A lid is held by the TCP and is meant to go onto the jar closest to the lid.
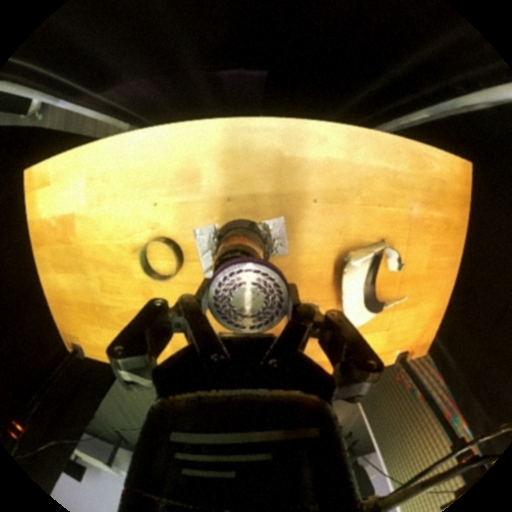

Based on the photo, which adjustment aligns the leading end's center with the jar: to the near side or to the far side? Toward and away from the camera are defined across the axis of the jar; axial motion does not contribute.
far side

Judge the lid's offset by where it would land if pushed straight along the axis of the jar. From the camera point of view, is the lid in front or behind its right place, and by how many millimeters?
In front, 27 mm

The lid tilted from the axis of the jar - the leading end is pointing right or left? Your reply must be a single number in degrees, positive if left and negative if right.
0

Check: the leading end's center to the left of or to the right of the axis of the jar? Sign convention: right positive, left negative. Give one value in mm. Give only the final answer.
14
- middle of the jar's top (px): [236, 278]
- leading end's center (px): [248, 295]
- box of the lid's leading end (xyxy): [207, 256, 289, 329]
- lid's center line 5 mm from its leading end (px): [248, 298]
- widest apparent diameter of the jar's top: 48 px
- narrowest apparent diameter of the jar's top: 43 px
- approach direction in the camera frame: [-0.01, -0.31, 0.95]
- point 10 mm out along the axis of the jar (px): [235, 281]
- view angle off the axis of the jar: 24 degrees
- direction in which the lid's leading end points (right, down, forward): [-0.01, -0.28, 0.96]

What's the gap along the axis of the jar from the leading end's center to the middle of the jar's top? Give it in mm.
Hard to tell from this far: roughly 71 to 99 mm. A closer look would settle it.
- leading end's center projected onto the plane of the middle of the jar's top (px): [250, 258]
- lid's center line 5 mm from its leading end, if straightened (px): [248, 298]
